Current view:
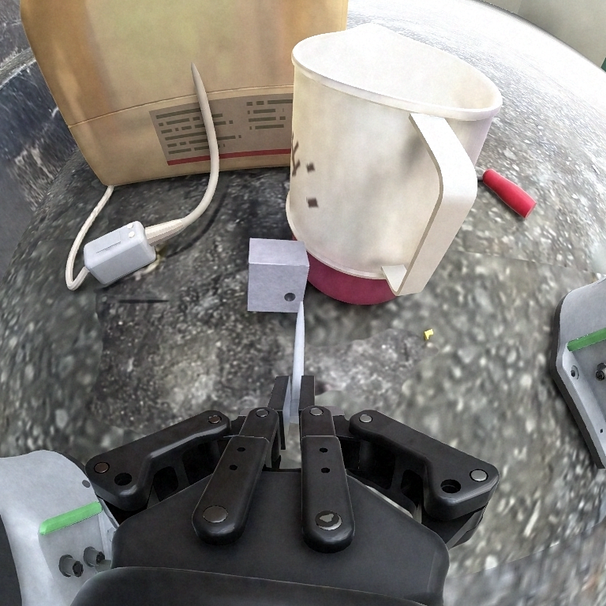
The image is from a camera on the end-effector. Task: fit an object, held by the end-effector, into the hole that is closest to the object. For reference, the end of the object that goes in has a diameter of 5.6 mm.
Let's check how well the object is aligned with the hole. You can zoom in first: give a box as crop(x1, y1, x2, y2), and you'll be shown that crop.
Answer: crop(250, 240, 350, 340)
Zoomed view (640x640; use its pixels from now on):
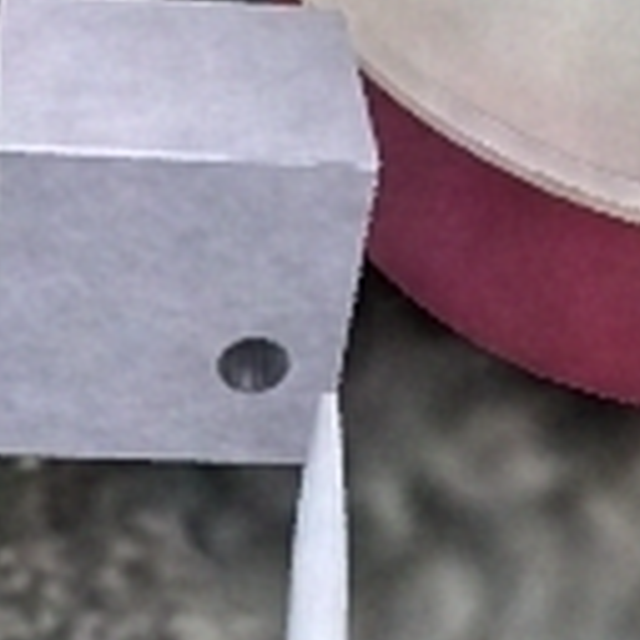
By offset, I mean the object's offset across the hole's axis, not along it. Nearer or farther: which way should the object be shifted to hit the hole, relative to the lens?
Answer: Farther
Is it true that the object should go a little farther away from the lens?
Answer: Yes
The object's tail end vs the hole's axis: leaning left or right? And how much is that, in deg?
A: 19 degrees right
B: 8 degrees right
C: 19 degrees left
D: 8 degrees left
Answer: D
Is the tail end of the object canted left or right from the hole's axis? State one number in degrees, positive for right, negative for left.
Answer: -8
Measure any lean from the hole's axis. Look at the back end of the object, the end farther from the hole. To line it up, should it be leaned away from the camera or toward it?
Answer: Toward it
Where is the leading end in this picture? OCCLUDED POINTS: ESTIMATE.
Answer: x=326, y=400
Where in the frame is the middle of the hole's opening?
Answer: x=253, y=365
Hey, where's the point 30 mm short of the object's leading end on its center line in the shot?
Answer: x=317, y=609
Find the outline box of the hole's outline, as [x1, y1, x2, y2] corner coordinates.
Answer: [218, 338, 288, 391]
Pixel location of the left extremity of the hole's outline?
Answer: x=219, y=370
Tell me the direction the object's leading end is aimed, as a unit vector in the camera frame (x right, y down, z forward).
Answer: [0.03, -0.69, 0.72]
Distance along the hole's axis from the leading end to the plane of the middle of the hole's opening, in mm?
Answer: 10.0 mm
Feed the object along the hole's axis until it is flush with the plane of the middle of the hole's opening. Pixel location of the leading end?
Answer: x=316, y=343
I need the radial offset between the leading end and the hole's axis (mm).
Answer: 7.7 mm
